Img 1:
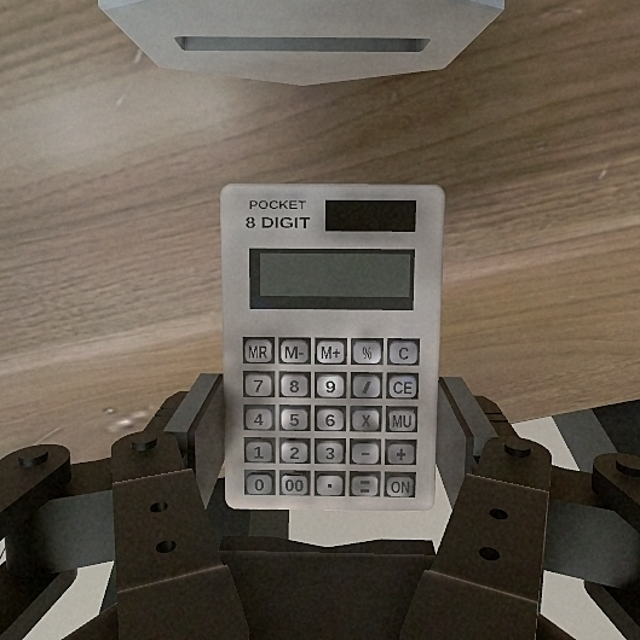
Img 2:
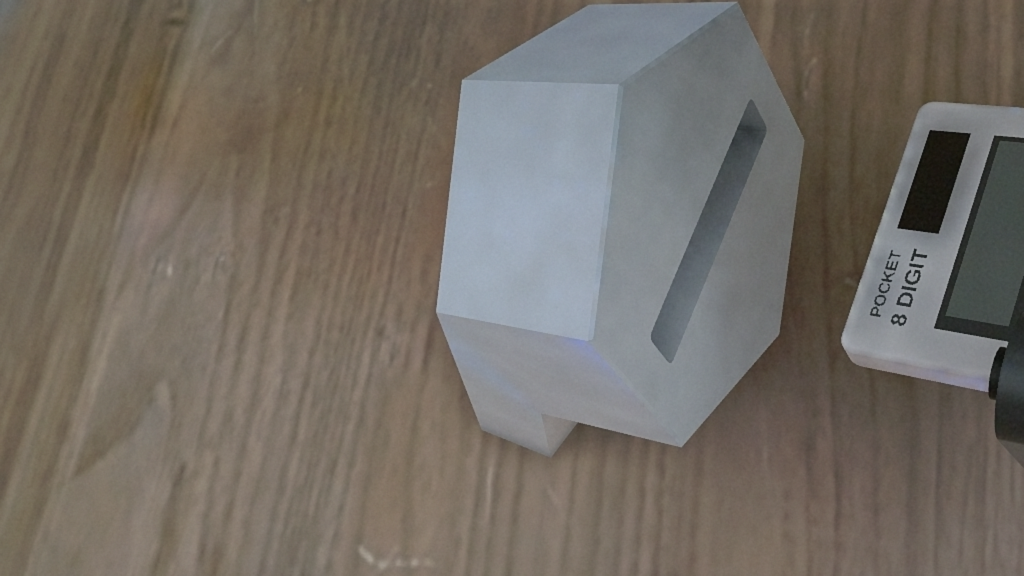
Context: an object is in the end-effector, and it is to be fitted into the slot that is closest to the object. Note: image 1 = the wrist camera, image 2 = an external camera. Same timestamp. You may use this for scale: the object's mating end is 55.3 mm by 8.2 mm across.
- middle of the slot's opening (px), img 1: (303, 44)
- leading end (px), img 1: (332, 184)
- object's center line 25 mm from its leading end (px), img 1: (331, 282)
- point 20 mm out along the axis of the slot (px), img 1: (303, 130)
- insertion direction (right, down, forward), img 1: [0.00, -1.00, -0.08]
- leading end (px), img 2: (884, 228)
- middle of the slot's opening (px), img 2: (711, 227)
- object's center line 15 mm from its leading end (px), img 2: (963, 238)
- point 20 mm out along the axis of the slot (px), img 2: (803, 237)
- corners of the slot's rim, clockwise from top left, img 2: (750, 95), (767, 129), (670, 365), (648, 337)
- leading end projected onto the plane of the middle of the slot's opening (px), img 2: (732, 213)
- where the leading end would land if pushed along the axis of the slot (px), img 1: (332, 51)
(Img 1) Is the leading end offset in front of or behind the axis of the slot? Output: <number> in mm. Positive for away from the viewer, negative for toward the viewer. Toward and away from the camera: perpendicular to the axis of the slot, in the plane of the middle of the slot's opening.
+5.6
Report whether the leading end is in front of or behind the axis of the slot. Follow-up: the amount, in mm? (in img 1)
5.6 mm behind
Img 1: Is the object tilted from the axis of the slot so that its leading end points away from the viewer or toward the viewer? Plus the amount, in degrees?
2° toward
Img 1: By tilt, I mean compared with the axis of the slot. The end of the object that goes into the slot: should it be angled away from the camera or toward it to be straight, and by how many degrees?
Away from the camera, 2°
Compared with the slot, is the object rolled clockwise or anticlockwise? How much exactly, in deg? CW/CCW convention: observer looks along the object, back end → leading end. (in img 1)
3° anticlockwise
